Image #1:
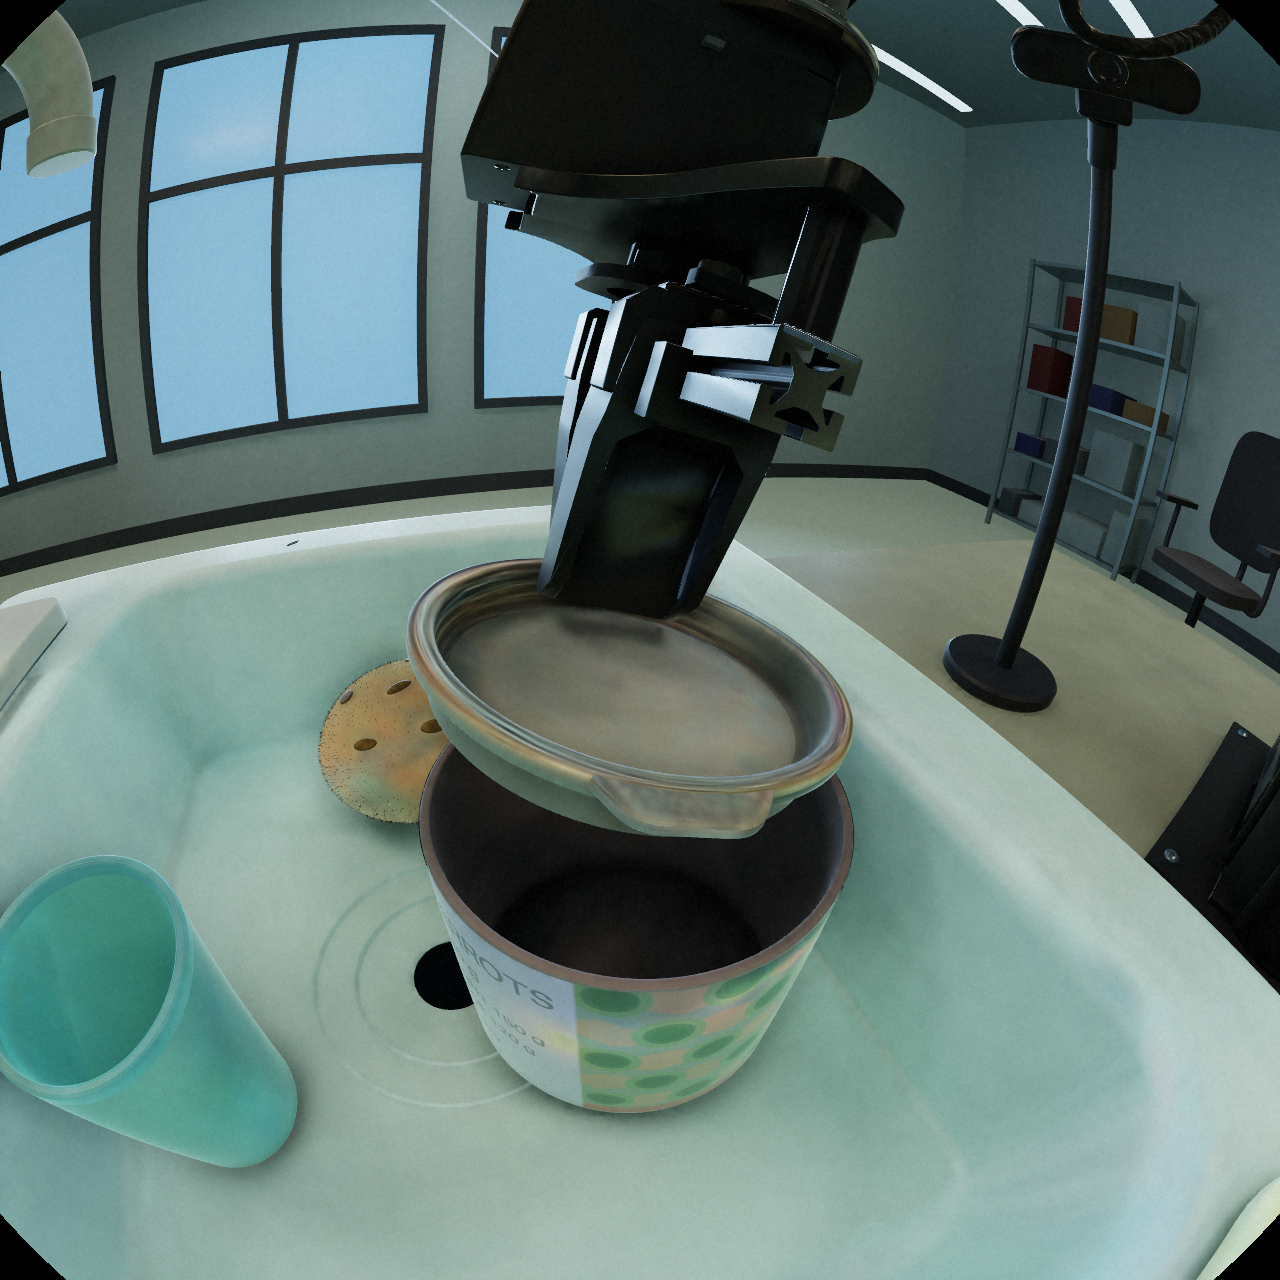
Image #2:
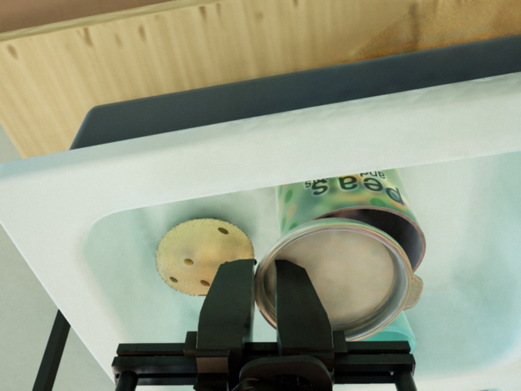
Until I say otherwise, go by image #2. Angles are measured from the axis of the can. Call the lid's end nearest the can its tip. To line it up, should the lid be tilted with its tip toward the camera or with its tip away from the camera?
Tilt it 12° with its tip toward the camera.
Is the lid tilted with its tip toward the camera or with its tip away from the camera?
It's tilted 12° with its tip away from the camera.
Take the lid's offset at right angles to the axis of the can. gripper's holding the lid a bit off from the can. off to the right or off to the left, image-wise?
to the left
